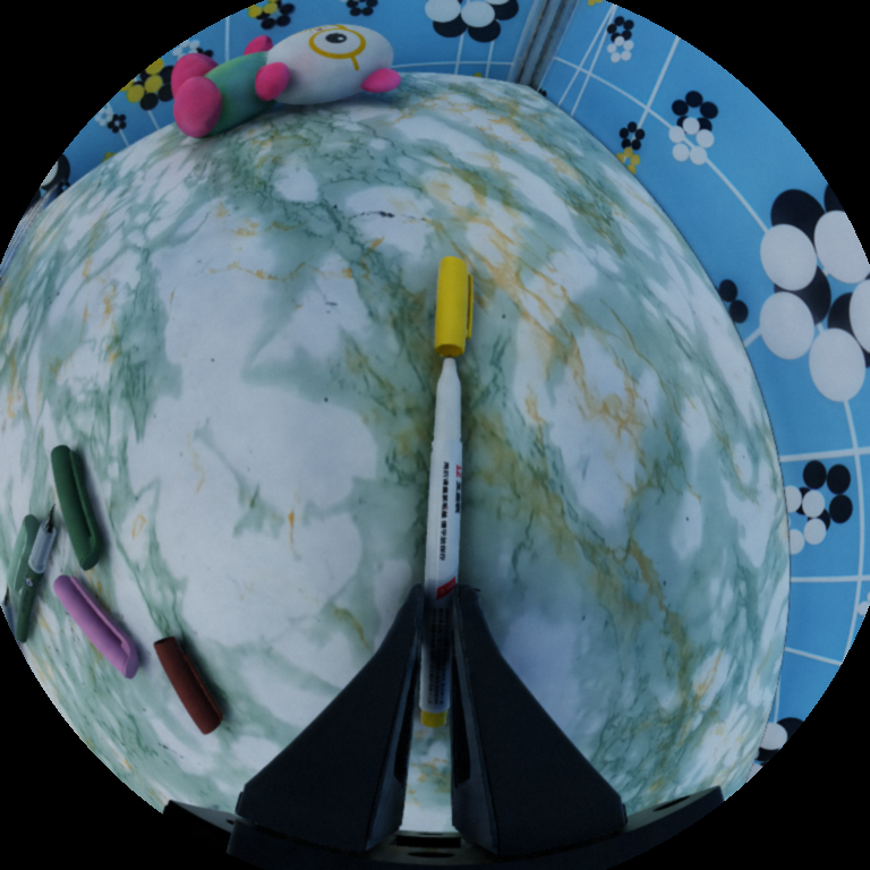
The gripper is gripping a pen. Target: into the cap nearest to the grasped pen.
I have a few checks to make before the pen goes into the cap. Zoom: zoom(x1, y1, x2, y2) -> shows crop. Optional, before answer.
zoom(390, 300, 510, 420)
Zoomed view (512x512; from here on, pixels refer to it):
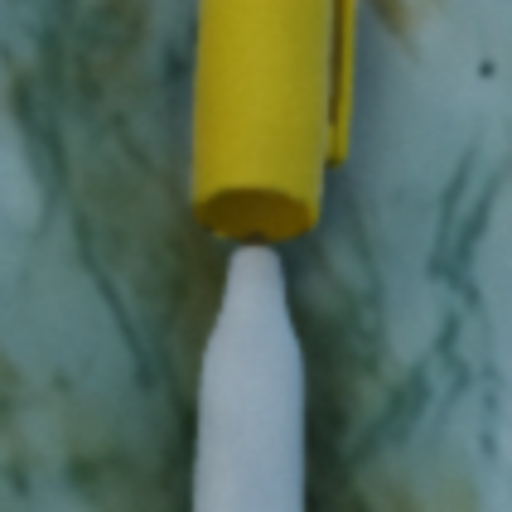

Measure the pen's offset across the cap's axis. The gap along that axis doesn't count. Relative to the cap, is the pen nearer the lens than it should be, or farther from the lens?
Farther

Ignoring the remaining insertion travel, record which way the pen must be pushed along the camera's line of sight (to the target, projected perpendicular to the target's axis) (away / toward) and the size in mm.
Toward, 2 mm

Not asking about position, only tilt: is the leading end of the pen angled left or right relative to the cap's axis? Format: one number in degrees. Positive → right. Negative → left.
-1

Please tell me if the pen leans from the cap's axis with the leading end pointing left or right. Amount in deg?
left, 1°

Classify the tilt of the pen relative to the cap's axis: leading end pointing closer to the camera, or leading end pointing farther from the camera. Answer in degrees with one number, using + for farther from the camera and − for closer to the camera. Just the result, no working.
2

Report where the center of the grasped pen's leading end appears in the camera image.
(256, 232)

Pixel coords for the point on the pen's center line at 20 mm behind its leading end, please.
(249, 453)

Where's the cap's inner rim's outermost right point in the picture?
(311, 218)

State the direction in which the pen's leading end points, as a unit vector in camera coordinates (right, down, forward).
[0.04, -0.97, 0.25]

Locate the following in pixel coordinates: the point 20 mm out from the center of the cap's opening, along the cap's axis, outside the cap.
(243, 441)

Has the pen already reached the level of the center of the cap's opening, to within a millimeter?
yes

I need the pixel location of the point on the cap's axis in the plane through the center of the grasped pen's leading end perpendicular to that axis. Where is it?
(255, 221)

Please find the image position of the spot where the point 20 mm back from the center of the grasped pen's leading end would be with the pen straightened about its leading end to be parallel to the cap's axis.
(244, 456)

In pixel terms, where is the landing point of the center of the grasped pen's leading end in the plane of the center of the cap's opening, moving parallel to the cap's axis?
(256, 226)
